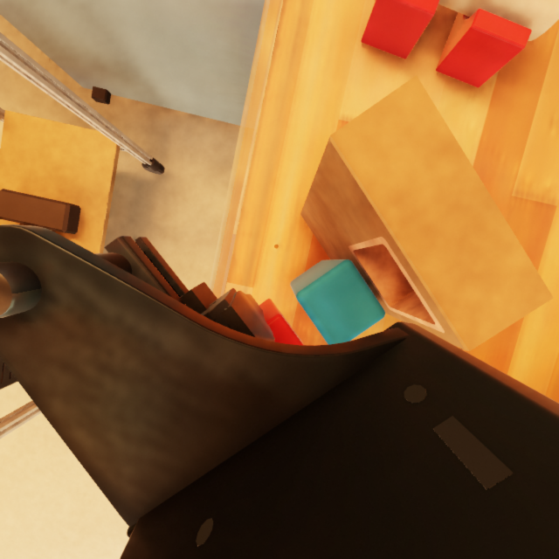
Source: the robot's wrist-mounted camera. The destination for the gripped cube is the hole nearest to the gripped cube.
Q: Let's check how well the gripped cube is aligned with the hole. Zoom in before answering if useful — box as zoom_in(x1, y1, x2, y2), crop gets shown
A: zoom_in(210, 170, 490, 450)
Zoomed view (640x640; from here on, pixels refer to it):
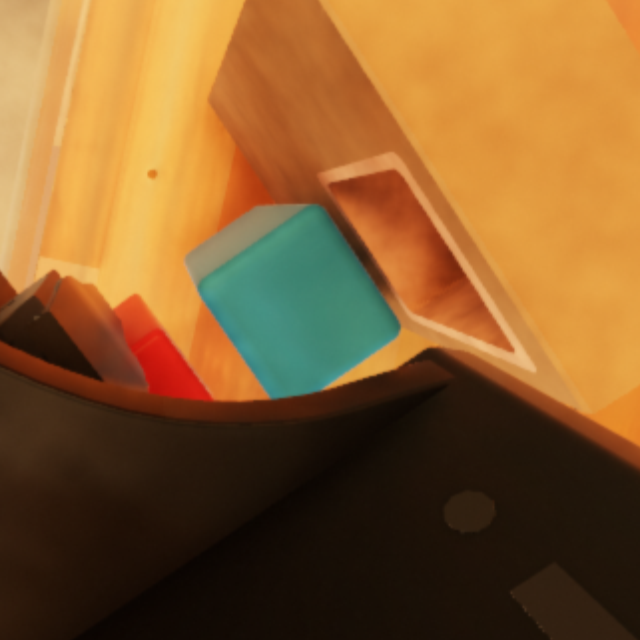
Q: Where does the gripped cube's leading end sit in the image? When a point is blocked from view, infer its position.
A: (197, 374)
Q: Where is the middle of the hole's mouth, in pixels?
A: (405, 254)
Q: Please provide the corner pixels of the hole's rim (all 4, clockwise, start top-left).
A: (325, 182), (397, 168), (518, 355), (410, 313)
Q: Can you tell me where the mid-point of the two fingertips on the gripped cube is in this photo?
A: (124, 408)
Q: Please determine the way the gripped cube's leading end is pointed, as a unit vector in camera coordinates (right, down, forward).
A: [0.80, -0.59, 0.06]
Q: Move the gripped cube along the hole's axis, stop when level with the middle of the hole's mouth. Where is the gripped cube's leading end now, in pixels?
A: (395, 242)
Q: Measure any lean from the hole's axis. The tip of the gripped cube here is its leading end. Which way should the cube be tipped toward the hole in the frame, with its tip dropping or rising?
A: dropping
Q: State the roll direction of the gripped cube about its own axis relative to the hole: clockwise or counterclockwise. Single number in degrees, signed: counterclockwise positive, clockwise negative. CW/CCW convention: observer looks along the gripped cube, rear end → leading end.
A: -7
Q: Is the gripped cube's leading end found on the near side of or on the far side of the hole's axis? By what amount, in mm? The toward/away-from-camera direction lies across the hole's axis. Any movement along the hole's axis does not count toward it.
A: 0 mm
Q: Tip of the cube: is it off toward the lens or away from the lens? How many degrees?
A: Away from the lens, 5°
